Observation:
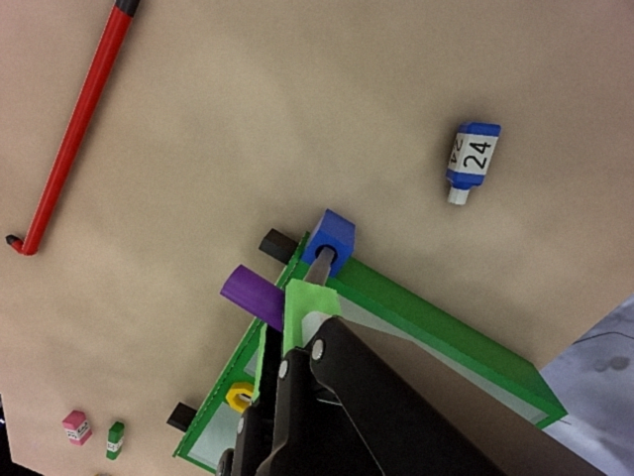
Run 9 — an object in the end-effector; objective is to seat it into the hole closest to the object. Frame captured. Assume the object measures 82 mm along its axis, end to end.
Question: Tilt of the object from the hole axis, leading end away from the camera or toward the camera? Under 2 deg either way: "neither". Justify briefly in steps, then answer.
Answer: Leading end at x=327, y=252
30 mm back along its center line: x=318, y=272
If it were straight, that would be at x=321, y=274
The difference has a component of 0.5 px toward the camera
At about 1.46 px/mm, that's 0.5 / 1.46 = 0.3 mm
Its tail end leans asin(0.3 / 30) = 1° that way, so its leading end points away from the camera
=> neither
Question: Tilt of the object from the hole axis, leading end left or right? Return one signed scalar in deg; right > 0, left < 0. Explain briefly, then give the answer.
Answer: Leading end at x=327, y=252
30 mm back along its center line: x=318, y=272
If it were straight, that would be at x=321, y=274
The difference has a component of 3.8 px left
At about 1.71 px/mm, that's 3.8 / 1.71 = 2.2 mm
Its tail end leans asin(2.2 / 30) = 4° that way, so its leading end points right
=> 4
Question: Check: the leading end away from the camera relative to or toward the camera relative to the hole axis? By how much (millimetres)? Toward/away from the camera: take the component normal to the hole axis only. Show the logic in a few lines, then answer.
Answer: Leading end at x=327, y=252, hole at x=326, y=254
Gap along the axis ≈ 1.5 mm
Pushed straight in, it lands at x=328, y=251
Its miss has a component of 4.1 px toward the camera
Scale that way ≈ 1.28 px/mm
Offset = 4.1 / 1.28 = 3.2 mm
=> toward, 3.2 mm
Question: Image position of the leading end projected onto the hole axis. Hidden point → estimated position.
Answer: x=326, y=255
